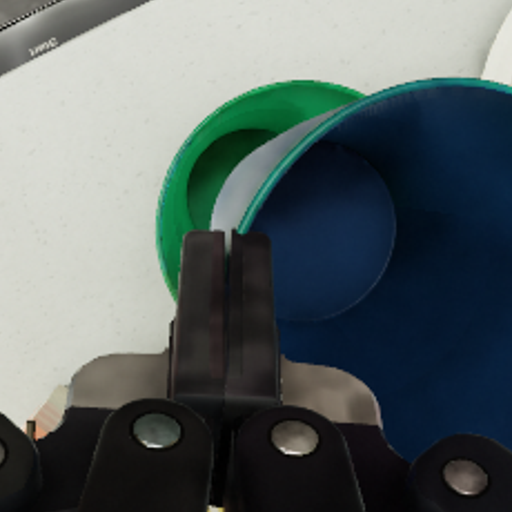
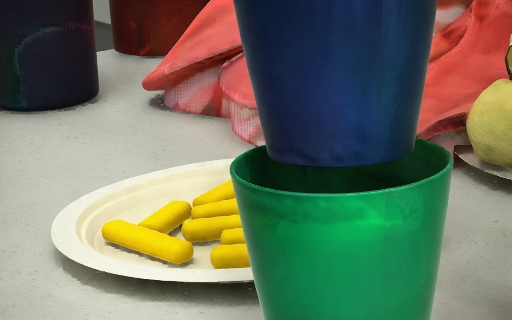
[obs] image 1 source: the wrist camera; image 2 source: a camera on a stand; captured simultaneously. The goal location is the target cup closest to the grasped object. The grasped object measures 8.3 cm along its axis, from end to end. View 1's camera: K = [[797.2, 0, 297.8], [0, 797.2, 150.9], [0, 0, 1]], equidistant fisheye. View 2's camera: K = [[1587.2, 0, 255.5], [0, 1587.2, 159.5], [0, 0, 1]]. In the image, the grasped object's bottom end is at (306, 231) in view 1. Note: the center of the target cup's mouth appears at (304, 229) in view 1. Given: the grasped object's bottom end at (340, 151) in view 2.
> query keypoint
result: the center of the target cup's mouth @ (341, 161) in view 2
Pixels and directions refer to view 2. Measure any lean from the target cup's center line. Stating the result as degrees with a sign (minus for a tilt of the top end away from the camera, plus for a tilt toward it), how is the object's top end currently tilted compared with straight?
-3°

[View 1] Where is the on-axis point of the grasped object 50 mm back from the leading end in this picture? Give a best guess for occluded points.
(378, 274)

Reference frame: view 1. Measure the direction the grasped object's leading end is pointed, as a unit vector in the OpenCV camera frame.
[-0.28, -0.08, 0.96]

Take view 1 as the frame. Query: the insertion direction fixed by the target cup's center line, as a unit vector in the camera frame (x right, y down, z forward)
[-0.23, -0.06, 0.97]

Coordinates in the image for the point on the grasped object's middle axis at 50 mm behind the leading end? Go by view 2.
(336, 9)

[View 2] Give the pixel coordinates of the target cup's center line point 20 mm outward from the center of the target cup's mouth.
(338, 106)

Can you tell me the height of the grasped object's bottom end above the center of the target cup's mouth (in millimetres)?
3.6 mm

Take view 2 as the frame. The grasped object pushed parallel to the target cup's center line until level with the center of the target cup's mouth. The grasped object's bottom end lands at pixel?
(341, 161)

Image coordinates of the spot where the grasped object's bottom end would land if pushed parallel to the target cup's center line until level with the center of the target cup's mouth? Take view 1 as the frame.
(303, 229)
